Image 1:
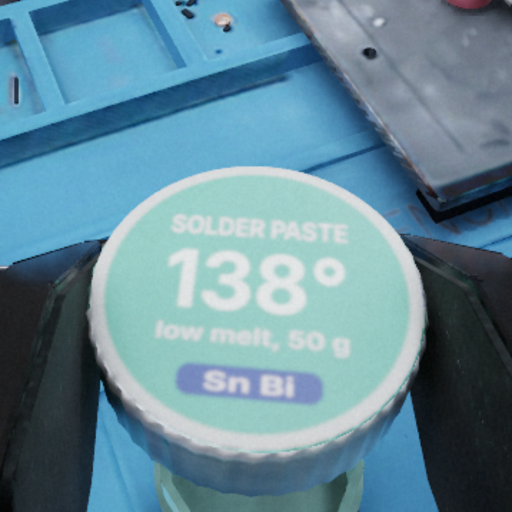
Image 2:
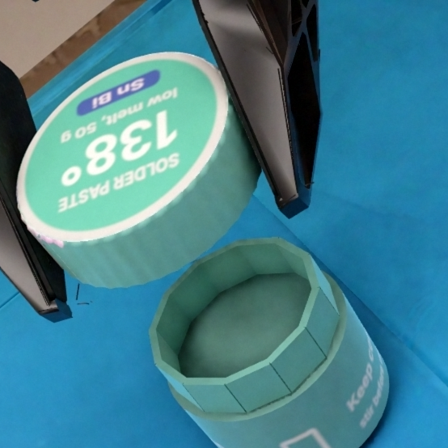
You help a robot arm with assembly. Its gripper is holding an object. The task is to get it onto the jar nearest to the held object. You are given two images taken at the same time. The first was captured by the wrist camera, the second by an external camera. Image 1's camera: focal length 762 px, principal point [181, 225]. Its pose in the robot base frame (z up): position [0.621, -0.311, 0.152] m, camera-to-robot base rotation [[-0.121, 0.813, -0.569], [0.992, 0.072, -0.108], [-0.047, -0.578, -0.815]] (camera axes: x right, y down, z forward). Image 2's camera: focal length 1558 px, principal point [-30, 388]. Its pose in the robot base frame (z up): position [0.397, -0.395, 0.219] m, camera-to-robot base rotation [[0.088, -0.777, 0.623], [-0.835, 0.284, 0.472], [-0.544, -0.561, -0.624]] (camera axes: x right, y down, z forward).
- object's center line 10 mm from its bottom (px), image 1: [254, 299]
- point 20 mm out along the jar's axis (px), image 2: [178, 238]
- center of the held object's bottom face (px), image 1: [251, 342]
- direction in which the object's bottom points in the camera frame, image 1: [0.04, 0.61, 0.79]
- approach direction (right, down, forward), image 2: [0.54, 0.56, 0.62]
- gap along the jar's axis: 33 mm
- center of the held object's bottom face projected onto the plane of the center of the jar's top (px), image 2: [243, 312]
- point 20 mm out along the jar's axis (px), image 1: [264, 397]
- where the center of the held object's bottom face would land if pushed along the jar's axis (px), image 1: [246, 435]

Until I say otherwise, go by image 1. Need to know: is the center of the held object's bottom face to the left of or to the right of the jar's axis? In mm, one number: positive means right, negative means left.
-2

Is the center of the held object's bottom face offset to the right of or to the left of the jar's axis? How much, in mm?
2 mm left

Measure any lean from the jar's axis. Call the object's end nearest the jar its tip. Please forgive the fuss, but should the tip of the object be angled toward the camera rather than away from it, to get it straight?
No

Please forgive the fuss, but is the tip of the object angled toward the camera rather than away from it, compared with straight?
Yes
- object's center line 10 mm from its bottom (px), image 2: [124, 152]
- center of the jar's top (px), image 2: [231, 309]
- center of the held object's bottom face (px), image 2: [154, 192]
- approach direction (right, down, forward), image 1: [0.05, 0.58, 0.81]

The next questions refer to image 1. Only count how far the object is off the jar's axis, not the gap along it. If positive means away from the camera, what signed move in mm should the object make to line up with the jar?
-2 mm

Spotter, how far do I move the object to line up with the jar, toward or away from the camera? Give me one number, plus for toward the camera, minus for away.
+2 mm
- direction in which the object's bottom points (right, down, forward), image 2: [0.54, 0.53, 0.65]
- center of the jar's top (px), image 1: [259, 447]

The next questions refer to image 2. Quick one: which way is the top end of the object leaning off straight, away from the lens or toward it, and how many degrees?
Toward the lens, 2°

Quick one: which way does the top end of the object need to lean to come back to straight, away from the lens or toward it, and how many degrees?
Away from the lens, 2°
